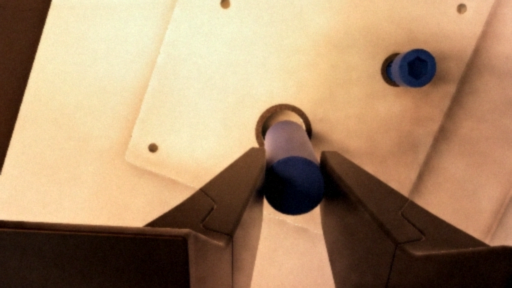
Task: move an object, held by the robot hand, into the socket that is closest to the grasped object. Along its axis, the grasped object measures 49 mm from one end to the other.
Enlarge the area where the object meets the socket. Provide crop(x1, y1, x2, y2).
crop(200, 60, 340, 200)
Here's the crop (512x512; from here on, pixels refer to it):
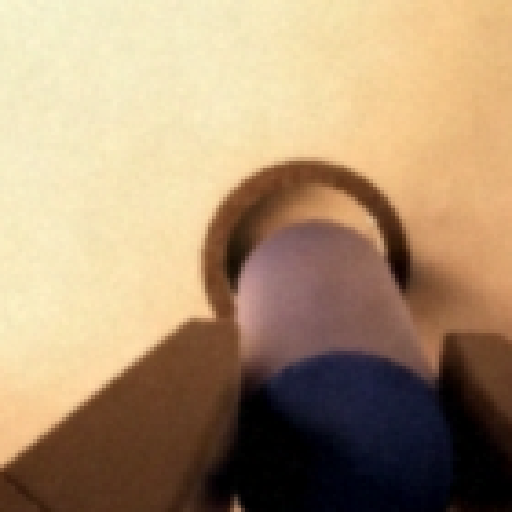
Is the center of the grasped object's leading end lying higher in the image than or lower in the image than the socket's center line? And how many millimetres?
3 mm lower
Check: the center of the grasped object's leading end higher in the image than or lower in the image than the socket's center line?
Lower
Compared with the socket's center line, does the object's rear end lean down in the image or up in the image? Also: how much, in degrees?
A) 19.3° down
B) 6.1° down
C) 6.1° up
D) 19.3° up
B
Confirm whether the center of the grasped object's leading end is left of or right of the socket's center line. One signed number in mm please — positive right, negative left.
+1
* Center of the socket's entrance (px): (305, 264)
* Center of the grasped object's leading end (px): (315, 295)
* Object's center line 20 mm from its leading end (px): (325, 349)
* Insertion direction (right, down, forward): [0.01, -0.14, 0.99]
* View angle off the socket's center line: 7.2°
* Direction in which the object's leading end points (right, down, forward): [0.03, -0.24, 0.97]
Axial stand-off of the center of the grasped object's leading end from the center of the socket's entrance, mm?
Unclear when looking along the axis: about 1 to 18 mm. A look from the side would help.
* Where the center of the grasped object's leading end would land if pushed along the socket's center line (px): (311, 287)
